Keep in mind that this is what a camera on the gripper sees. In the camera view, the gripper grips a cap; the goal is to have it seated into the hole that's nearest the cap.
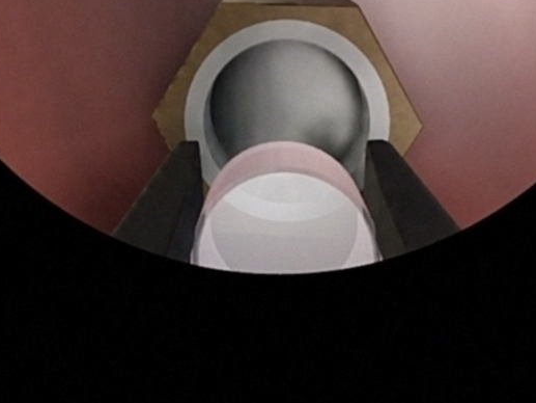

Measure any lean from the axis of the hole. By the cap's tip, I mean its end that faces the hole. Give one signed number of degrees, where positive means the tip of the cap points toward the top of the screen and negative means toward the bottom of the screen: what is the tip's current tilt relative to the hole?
-3
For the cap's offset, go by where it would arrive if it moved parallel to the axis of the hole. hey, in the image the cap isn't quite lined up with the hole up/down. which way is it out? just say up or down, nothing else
down
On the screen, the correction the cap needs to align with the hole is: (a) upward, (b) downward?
(a) upward
